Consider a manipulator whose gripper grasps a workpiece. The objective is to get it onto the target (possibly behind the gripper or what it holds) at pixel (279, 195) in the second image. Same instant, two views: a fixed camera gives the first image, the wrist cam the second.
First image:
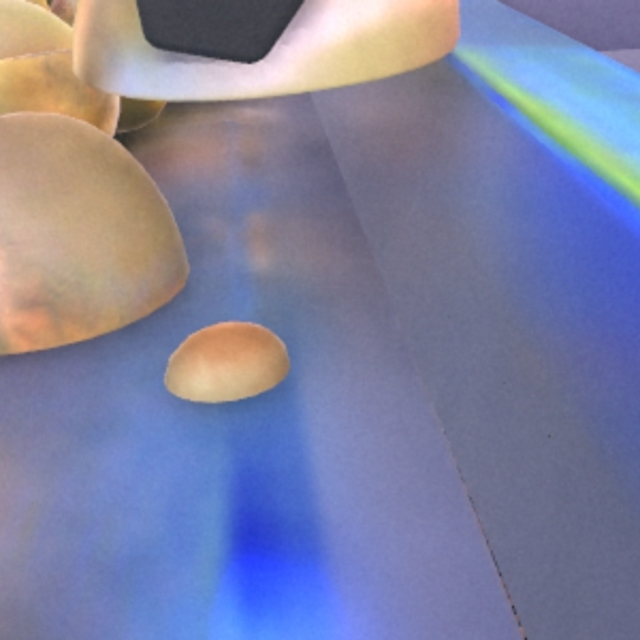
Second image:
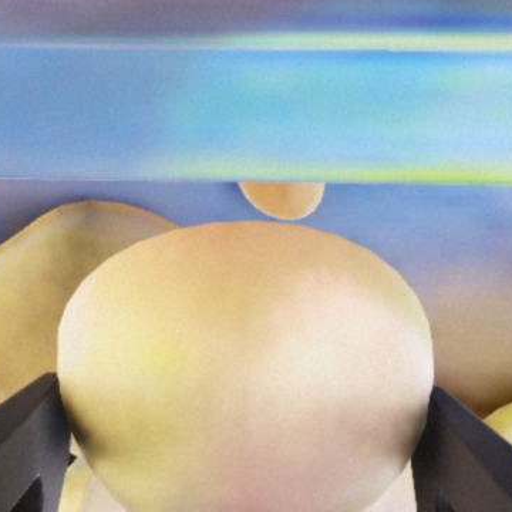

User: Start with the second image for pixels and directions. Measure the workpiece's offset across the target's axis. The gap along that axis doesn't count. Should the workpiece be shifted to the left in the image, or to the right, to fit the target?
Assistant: It should be shifted to the right.

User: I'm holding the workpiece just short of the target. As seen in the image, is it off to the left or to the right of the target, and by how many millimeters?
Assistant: To the left, 5.5 mm

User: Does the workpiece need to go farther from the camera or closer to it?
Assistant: Farther from the camera, by 3.8 mm.

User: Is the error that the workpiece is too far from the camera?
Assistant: No

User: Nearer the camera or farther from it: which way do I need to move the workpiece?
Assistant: Farther from it.

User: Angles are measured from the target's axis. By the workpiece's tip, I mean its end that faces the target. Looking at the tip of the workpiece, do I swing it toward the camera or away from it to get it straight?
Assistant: Away
